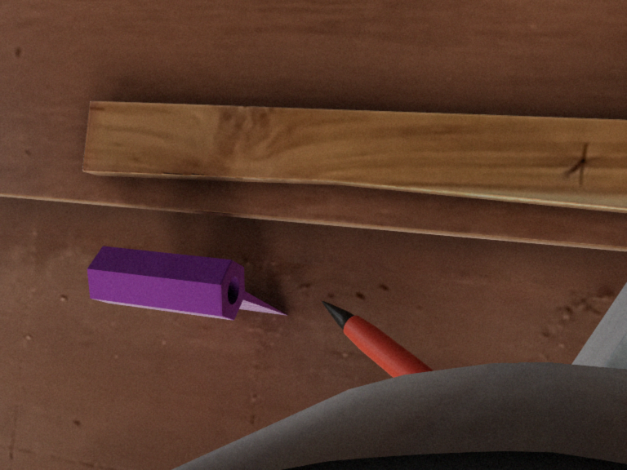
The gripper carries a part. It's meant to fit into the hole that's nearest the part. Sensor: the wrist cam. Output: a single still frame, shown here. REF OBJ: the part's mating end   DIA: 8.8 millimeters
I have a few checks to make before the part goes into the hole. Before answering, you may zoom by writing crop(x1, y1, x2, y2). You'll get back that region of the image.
crop(180, 150, 410, 380)
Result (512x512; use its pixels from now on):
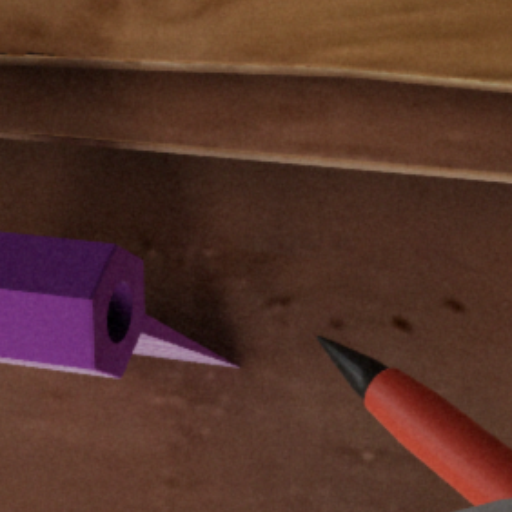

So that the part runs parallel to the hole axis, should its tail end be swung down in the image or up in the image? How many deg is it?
up, 27°

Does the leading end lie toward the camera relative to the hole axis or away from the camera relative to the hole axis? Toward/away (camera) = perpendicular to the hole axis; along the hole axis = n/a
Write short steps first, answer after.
Leading end at (317, 337), hole at (120, 312)
Gap along the axis ≈ 31.7 mm
Pushed straight in, it lands at (123, 313)
Its miss has a component of 3.9 px away from the camera
Scale that way ≈ 2.49 px/mm
Offset = 3.9 / 2.49 = 1.6 mm
So: away

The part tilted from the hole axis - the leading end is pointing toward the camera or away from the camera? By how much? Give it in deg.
away, 21°

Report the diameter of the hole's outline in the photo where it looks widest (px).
63 px

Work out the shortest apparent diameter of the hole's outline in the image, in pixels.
24 px

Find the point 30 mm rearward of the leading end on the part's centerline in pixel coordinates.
(464, 453)

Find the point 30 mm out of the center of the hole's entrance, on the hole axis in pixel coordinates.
(304, 335)

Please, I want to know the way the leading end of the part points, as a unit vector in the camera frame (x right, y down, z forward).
[-0.66, -0.47, 0.59]
